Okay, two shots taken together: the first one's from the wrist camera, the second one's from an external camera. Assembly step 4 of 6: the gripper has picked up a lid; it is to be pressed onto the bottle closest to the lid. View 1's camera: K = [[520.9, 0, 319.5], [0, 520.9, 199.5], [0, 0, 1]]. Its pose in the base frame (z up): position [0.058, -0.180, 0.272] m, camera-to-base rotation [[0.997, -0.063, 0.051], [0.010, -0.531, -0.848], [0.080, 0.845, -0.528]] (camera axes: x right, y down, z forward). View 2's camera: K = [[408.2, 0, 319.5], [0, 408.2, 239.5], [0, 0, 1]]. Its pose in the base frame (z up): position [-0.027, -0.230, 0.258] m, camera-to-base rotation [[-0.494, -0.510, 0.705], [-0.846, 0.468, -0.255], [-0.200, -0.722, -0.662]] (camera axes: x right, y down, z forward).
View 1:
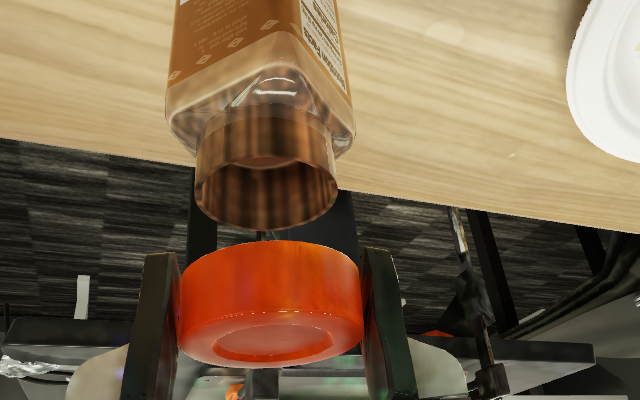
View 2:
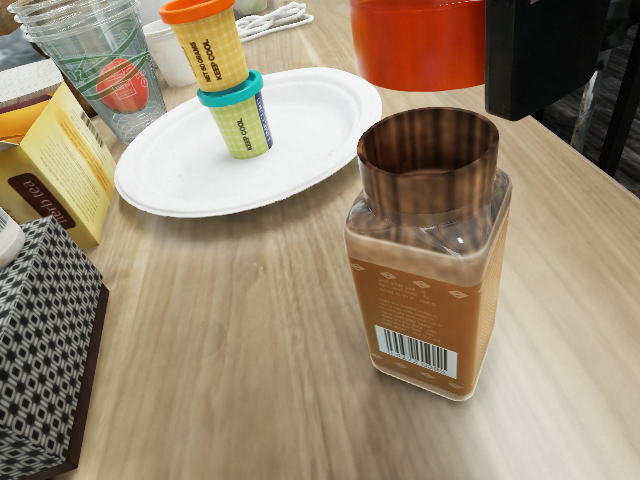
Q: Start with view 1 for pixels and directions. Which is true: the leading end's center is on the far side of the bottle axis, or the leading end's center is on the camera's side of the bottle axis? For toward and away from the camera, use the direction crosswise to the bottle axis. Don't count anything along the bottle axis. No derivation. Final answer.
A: far side
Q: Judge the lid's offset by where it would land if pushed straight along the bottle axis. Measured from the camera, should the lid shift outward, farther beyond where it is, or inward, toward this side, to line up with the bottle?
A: Inward
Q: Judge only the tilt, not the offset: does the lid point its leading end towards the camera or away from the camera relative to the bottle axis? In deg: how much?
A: 0°
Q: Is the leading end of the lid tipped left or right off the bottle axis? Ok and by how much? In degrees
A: 0°
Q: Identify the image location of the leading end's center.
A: x=271, y=281
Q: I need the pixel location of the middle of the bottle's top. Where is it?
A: x=267, y=196
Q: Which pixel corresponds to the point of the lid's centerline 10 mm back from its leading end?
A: x=272, y=319
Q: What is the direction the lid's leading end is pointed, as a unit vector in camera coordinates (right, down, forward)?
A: [-0.08, -0.84, 0.53]
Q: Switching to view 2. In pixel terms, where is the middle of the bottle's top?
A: x=424, y=138
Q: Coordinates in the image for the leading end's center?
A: x=447, y=51
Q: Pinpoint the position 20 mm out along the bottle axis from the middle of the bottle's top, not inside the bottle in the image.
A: x=422, y=64
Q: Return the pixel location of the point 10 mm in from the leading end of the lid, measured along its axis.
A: x=447, y=5
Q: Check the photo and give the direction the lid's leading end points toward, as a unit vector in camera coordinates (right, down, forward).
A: [0.20, 0.72, 0.66]
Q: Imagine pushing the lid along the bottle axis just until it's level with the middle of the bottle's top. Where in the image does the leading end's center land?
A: x=446, y=127
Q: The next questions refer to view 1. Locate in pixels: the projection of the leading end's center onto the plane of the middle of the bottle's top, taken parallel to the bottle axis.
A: x=268, y=211
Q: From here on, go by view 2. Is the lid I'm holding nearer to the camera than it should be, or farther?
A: It's farther than it should be.
